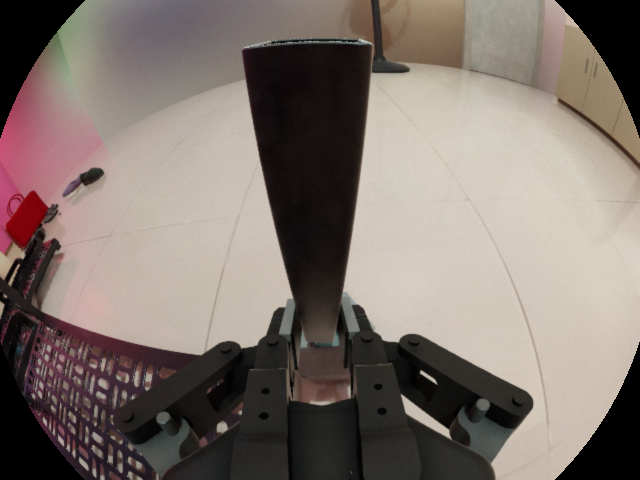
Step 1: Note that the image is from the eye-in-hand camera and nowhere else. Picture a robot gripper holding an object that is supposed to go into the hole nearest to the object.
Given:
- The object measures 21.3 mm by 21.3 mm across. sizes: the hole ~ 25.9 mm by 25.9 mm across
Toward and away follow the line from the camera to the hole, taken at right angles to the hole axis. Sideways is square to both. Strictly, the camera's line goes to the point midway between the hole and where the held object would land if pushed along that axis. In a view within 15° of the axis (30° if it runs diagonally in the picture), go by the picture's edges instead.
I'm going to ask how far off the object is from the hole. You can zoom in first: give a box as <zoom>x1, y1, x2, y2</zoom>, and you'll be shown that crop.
<zoom>240, 270, 370, 400</zoom>
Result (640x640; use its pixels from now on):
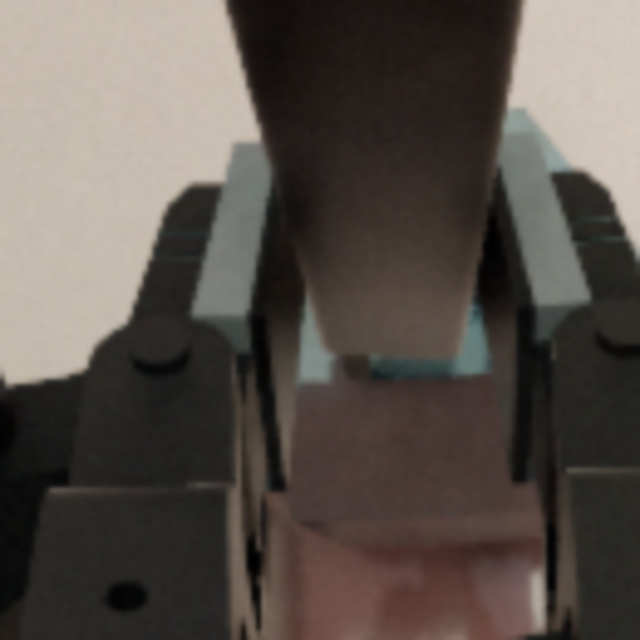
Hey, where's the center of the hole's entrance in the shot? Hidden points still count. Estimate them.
(416, 306)
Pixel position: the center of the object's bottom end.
(394, 291)
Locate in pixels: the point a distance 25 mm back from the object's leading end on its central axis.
(392, 239)
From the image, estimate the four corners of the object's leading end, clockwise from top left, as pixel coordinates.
(330, 223), (466, 229), (462, 361), (319, 353)
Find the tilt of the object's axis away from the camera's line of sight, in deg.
16
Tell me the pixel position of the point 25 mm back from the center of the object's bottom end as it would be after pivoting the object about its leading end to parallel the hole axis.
(370, 235)
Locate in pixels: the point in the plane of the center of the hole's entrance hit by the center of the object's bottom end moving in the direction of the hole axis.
(411, 329)
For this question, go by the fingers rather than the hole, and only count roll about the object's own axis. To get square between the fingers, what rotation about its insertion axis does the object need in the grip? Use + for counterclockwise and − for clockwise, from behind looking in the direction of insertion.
6°
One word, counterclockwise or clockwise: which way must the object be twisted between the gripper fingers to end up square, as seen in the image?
counterclockwise
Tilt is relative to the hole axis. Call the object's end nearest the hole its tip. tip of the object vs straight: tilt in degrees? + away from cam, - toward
+4°
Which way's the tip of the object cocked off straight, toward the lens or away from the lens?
Away
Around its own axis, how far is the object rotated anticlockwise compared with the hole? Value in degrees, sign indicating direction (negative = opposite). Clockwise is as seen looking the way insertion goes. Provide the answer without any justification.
-5
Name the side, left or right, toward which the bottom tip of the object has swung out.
left
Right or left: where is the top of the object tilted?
right
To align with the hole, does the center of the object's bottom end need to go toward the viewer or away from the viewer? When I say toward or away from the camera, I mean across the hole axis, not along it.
Away
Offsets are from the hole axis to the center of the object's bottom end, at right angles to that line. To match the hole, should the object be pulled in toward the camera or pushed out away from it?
Pushed out
